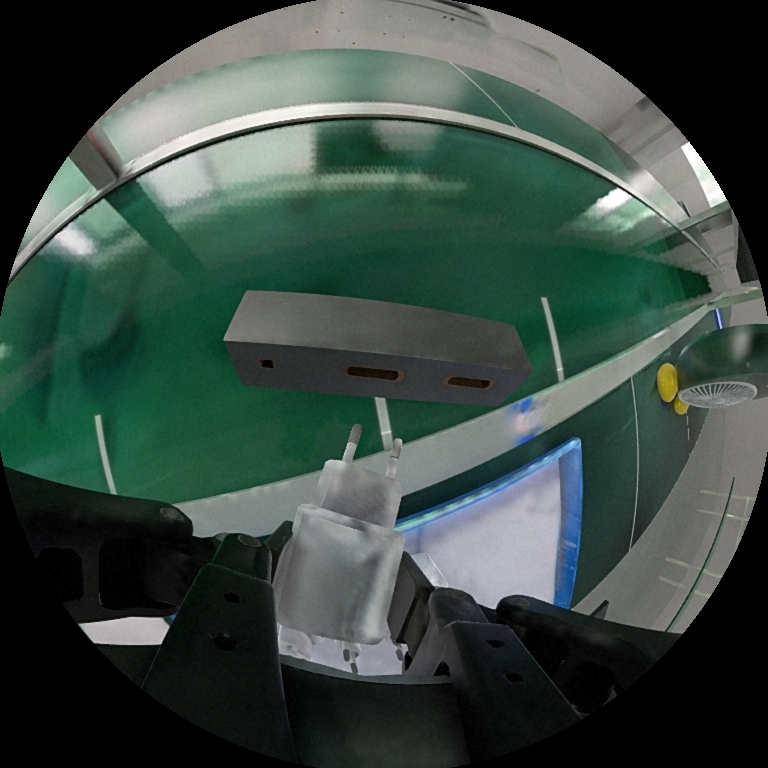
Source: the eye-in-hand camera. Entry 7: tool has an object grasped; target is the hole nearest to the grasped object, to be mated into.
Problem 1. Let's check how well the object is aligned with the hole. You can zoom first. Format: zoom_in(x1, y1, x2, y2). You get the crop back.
zoom_in(250, 290, 570, 610)
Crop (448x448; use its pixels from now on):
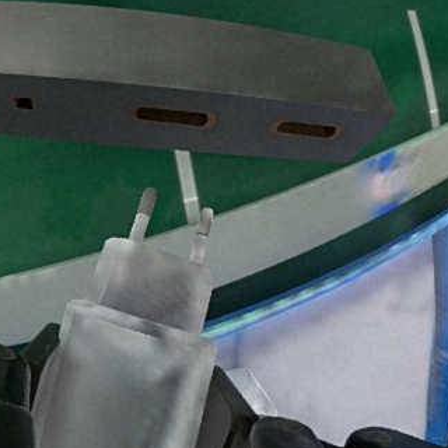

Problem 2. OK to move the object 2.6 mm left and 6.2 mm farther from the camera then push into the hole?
Not yet. Swing the object's back end 15° right and 2° farther from the camera, pivoting on its leading end. Then make that move, and slide it straight in.

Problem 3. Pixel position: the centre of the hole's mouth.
[172, 116]

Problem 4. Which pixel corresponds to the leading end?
[180, 198]

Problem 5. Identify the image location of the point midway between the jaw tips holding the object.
[125, 378]

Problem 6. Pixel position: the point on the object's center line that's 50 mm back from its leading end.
[133, 362]

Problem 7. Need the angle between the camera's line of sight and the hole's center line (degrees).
55°

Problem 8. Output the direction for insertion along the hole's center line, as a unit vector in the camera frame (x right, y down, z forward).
[-0.02, -0.84, 0.54]

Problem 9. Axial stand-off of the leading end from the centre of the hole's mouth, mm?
34.8 mm

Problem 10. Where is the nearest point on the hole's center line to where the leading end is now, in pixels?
[172, 206]

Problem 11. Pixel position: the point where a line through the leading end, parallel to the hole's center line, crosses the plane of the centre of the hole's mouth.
[179, 106]
